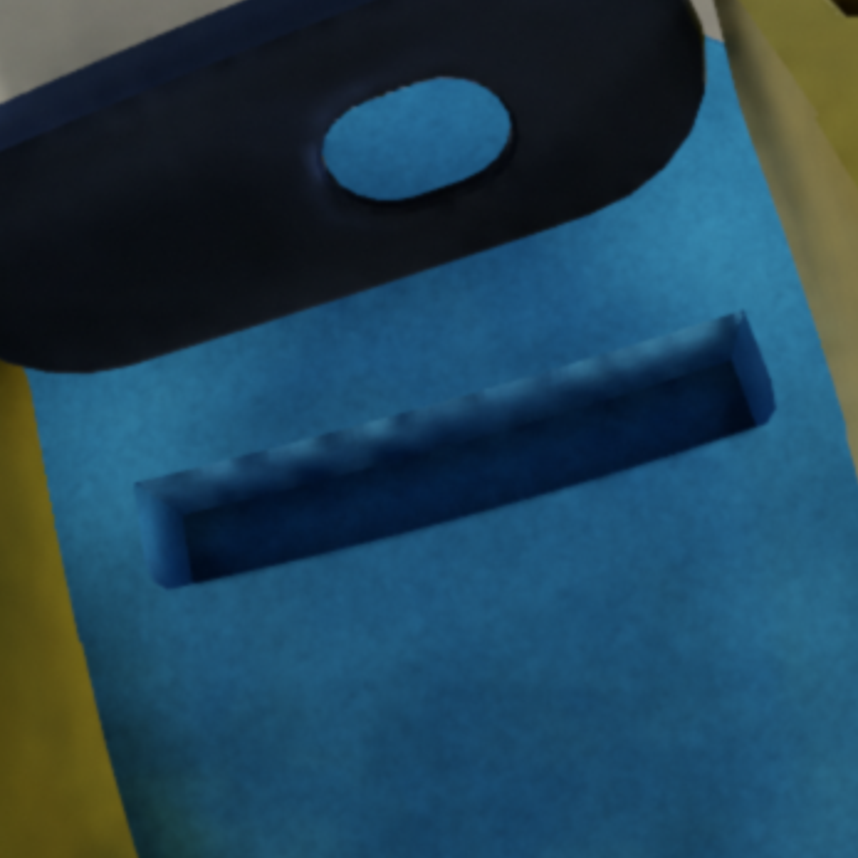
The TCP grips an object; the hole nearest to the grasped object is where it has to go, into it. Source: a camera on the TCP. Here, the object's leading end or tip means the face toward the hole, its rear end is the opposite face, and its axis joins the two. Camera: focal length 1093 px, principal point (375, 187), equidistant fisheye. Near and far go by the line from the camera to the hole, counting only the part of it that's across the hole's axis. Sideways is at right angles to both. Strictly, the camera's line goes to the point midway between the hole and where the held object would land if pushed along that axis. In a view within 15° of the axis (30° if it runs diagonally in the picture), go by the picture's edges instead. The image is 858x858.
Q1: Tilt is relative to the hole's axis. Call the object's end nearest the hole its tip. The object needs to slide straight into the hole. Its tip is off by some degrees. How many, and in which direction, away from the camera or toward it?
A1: 17 degrees, toward the camera.
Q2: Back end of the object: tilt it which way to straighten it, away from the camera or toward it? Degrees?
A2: Toward the camera, 17°
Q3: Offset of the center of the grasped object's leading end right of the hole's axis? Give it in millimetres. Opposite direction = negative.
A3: -1
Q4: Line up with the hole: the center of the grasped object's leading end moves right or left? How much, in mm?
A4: right, 1 mm
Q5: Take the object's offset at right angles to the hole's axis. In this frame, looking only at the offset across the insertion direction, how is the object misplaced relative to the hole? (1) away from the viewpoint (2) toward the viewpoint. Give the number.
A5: 1
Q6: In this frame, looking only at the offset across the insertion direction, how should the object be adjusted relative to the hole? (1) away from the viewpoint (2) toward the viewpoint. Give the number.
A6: 2
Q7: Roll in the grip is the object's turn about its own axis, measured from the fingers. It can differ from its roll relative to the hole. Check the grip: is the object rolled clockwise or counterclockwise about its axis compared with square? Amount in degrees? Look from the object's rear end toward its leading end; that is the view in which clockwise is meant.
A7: counterclockwise, 1°
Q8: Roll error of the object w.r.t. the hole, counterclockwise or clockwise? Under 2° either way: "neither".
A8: clockwise
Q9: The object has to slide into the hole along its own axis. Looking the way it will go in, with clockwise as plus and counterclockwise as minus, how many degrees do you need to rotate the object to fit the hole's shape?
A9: -3°
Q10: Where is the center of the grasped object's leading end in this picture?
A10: (346, 280)
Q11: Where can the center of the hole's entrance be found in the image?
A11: (449, 459)
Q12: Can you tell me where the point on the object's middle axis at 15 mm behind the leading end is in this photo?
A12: (237, 110)
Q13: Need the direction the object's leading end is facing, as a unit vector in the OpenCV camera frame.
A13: [0.37, 0.67, 0.65]
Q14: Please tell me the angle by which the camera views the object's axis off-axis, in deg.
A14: 46°
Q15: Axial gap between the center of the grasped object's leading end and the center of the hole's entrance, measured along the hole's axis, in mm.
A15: 28 mm
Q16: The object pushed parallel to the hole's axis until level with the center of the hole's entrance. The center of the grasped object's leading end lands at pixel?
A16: (420, 418)
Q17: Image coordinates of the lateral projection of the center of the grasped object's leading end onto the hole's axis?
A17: (383, 333)
